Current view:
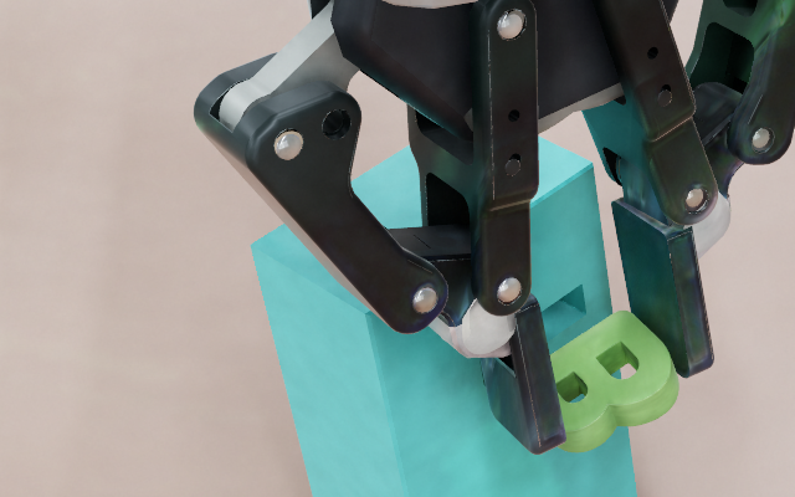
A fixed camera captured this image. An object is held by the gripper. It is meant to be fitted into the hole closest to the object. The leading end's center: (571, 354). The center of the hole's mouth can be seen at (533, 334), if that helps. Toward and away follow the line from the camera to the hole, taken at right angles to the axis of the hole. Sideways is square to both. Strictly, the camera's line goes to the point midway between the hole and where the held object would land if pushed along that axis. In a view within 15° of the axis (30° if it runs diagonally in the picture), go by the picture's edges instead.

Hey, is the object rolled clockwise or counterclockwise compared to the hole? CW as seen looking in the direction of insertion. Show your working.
Across its leading end, its midline runs from (515, 391) to (627, 317)
Matched to the hole, that would run from (512, 380) to (629, 328)
So it's rolled about 13° counterclockwise
=> counterclockwise
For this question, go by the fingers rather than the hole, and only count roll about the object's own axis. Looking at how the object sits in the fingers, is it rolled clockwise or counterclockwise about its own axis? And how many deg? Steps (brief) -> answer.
Across its leading end, its midline runs from (515, 391) to (627, 317)
Square in the fingers, that would run from (512, 381) to (629, 327)
So it's rolled about 13° counterclockwise
=> counterclockwise, 13 degrees
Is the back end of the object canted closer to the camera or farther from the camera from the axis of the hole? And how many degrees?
closer, 5 degrees
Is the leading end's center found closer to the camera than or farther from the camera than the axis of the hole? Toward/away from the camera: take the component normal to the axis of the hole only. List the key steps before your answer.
Leading end at (571, 354), hole at (533, 334)
Gap along the axis ≈ 13.2 mm
Pushed straight in, it lands at (530, 330)
Its miss has a component of 4.9 px closer to the camera
Scale that way ≈ 2.76 px/mm
Offset = 4.9 / 2.76 = 1.8 mm
=> closer
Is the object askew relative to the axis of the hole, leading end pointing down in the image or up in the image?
up
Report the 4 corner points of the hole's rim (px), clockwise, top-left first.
(478, 355), (582, 283), (586, 314), (484, 386)
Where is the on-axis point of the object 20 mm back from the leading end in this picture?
(619, 408)
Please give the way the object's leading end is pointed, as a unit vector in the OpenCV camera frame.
[-0.46, -0.55, 0.70]
